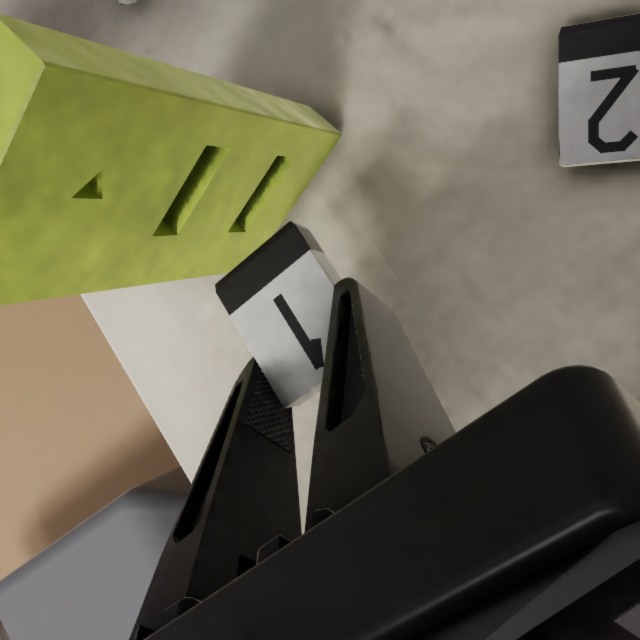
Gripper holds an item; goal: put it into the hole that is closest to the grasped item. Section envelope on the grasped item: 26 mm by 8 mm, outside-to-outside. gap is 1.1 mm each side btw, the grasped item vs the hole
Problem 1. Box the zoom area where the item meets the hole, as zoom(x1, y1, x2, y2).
zoom(60, 20, 420, 380)
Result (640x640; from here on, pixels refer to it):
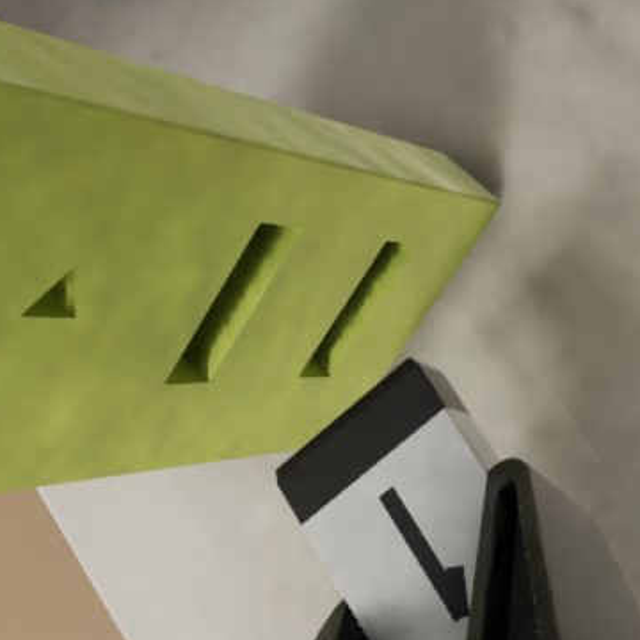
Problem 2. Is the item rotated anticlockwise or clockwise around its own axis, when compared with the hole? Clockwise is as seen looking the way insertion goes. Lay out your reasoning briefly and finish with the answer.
Across its leading end, its midline runs from x=285, y=473 to x=422, y=357
Matched to the hole, that would run from x=293, y=474 to x=415, y=356
So it's rolled about 9° clockwise
=> clockwise
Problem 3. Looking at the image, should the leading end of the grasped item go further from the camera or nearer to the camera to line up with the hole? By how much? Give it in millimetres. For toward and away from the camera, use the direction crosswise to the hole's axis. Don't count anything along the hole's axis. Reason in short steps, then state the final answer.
Leading end at x=352, y=417, hole at x=233, y=307
Gap along the axis ≈ 25.9 mm
Pushed straight in, it lands at x=228, y=297
Its miss has a component of 10.7 px nearer to the camera
Scale that way ≈ 3.6 px/mm
Offset = 10.7 / 3.6 = 3.0 mm
=> further, 3.0 mm
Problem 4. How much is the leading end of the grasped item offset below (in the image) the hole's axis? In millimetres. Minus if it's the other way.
-0.5
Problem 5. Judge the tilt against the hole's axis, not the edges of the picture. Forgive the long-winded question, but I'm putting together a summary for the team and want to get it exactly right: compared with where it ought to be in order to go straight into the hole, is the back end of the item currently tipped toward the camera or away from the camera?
Toward
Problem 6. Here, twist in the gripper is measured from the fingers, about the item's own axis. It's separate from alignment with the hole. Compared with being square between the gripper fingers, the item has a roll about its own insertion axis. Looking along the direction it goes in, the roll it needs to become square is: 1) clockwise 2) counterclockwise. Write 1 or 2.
2
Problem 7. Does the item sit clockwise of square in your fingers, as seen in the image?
Yes
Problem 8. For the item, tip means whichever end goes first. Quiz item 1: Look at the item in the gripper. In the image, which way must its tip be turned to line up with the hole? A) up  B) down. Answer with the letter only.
B
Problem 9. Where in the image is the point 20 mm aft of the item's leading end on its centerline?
x=427, y=538
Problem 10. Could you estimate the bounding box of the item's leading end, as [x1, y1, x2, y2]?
[270, 352, 435, 475]
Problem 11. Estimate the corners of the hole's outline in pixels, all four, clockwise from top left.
x=260, y=222, x=303, y=228, x=208, y=382, x=164, y=384
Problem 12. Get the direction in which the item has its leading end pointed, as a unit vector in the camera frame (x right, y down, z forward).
[-0.52, -0.82, 0.26]
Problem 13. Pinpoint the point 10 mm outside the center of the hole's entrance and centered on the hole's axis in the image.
x=279, y=351
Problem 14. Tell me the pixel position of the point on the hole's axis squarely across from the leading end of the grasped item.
x=355, y=425
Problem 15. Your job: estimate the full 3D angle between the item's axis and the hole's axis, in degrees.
13 deg
